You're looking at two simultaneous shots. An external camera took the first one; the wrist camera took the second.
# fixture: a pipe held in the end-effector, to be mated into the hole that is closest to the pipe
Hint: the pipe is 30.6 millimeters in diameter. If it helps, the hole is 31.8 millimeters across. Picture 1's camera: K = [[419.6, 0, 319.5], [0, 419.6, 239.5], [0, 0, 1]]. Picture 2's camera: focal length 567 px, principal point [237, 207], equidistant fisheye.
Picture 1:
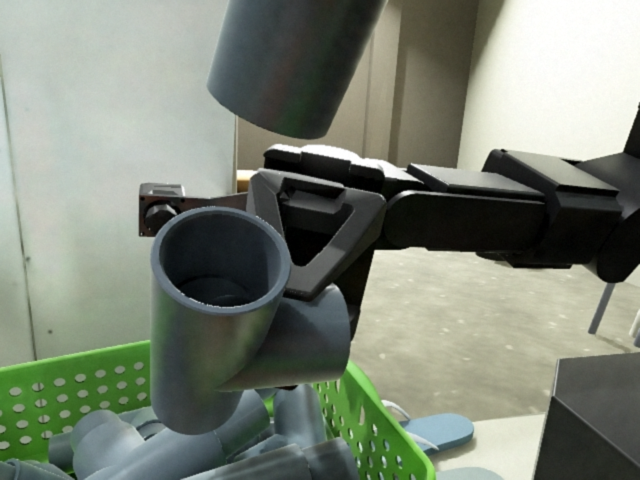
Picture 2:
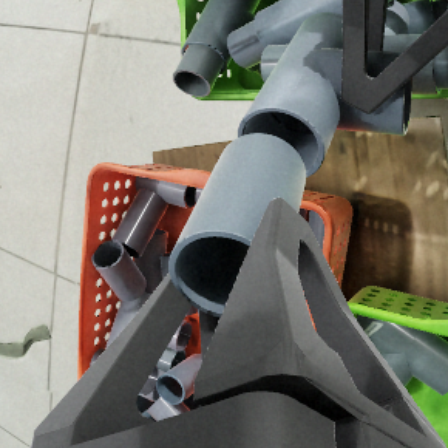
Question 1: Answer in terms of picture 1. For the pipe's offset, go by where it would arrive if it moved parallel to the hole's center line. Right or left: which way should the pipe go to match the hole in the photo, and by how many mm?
Left, 3 mm
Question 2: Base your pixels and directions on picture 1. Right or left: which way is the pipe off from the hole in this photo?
It's off to the right.
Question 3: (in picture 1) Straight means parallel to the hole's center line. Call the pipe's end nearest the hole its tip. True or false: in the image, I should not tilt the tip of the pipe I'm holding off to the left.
True
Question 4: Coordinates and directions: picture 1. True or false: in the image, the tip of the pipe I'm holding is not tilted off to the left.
False
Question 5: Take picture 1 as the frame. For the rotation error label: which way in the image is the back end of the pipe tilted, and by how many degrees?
Right, 7°
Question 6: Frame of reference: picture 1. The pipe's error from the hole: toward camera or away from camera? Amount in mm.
Away from camera, 18 mm.
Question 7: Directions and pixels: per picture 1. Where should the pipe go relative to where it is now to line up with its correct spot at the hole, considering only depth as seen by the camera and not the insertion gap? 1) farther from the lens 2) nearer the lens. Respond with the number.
2
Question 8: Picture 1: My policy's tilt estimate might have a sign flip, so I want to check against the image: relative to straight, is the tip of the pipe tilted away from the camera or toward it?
The tip is tilted toward the camera.
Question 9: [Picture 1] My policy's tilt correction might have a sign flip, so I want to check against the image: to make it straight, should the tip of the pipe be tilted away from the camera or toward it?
The tip should be tilted away from the camera.
